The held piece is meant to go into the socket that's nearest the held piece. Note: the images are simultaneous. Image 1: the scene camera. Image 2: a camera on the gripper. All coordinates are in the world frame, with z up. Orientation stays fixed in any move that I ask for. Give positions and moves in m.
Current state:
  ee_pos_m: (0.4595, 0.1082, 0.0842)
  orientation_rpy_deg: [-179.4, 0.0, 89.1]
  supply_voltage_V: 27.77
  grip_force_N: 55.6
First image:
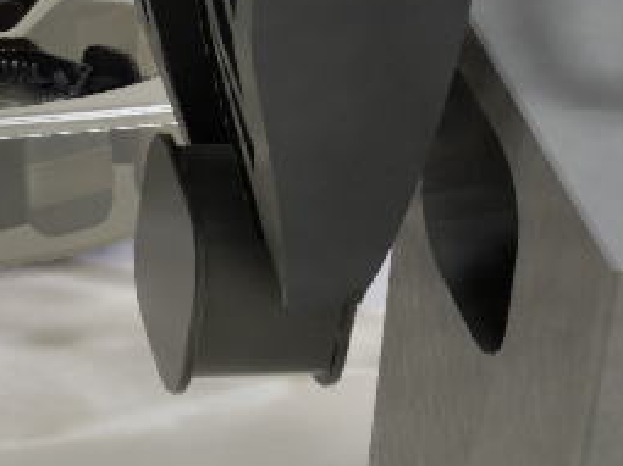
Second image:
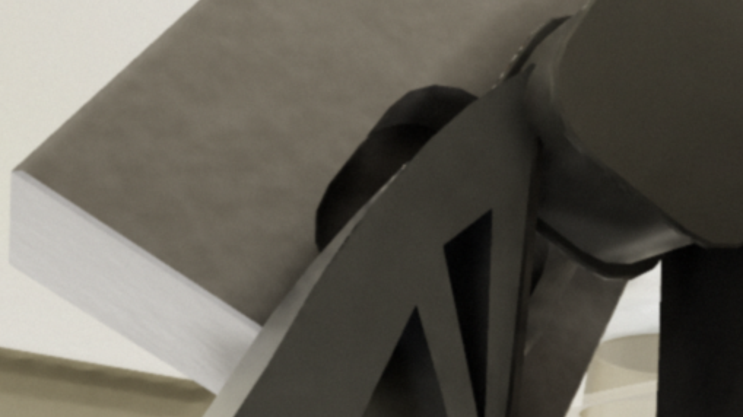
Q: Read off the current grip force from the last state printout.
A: 55.6 N

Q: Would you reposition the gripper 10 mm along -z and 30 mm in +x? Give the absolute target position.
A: (0.4895, 0.1082, 0.0742)
